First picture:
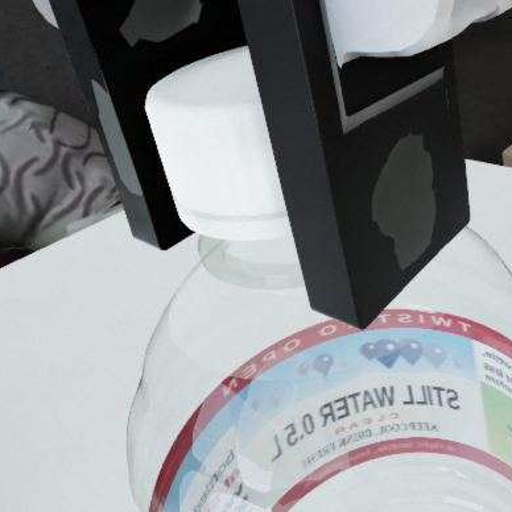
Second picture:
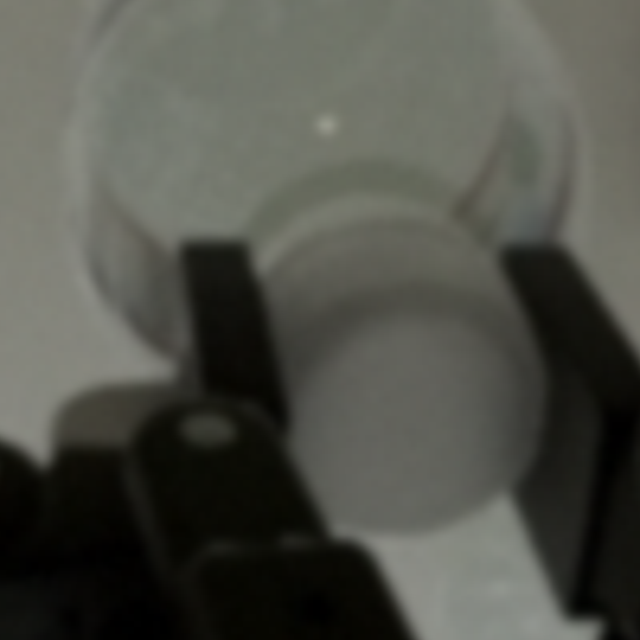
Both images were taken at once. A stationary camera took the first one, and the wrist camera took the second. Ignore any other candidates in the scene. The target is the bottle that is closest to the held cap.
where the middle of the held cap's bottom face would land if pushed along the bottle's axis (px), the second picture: (370, 320)
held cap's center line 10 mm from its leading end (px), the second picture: (394, 394)
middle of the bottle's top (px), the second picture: (366, 302)
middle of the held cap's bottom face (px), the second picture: (378, 346)
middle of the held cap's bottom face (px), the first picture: (295, 176)
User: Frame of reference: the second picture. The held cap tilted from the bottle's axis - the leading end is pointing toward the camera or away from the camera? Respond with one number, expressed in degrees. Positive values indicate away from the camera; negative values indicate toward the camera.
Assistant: -2
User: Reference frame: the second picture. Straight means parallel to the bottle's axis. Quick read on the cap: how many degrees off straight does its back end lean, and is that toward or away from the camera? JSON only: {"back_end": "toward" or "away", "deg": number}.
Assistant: {"back_end": "away", "deg": 2}
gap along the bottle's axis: 6 mm
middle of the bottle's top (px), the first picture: (312, 211)
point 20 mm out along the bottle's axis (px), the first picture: (279, 65)
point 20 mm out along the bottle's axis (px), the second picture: (394, 391)
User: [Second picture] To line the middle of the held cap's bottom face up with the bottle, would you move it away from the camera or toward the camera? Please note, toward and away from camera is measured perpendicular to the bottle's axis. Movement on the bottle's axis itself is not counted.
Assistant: toward
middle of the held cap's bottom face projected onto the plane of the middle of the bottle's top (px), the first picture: (304, 219)
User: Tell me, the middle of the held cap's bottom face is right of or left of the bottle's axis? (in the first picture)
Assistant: left
